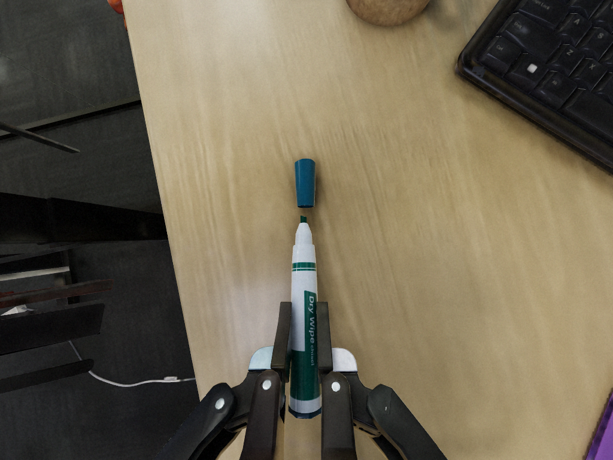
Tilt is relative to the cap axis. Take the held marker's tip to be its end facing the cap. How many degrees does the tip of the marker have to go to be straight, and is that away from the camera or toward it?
15°, toward the camera

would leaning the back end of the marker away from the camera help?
yes

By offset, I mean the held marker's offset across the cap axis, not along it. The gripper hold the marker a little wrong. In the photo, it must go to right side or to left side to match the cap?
Right side
